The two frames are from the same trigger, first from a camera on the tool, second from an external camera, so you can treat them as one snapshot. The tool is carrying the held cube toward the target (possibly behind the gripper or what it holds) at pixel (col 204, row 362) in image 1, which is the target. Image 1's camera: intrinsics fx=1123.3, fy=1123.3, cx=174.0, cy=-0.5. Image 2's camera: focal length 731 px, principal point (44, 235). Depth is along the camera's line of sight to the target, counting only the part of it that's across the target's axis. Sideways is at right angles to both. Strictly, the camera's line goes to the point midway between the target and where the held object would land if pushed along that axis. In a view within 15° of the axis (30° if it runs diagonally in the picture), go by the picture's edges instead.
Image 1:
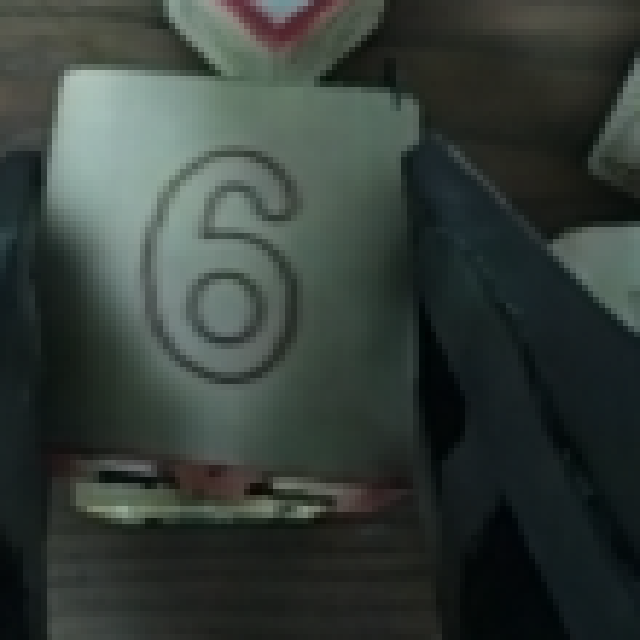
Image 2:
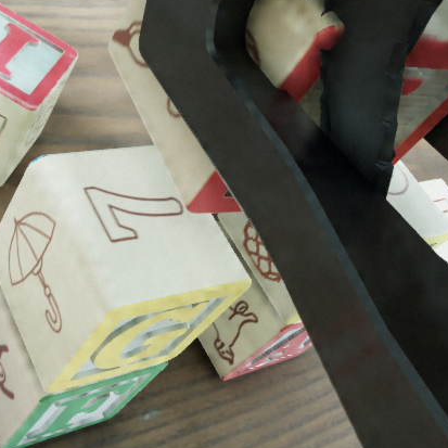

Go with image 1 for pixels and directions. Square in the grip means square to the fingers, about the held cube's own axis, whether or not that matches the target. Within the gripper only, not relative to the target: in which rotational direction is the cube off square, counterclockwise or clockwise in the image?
Clockwise

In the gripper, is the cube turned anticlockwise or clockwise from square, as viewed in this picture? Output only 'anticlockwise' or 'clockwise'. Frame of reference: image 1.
clockwise

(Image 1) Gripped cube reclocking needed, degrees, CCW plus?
+7.8°

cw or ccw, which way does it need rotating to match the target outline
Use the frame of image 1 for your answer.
ccw

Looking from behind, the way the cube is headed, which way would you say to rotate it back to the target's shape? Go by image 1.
Counterclockwise.

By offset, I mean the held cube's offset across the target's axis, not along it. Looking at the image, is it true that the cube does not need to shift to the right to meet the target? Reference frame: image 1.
Yes

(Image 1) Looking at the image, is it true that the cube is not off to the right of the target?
No
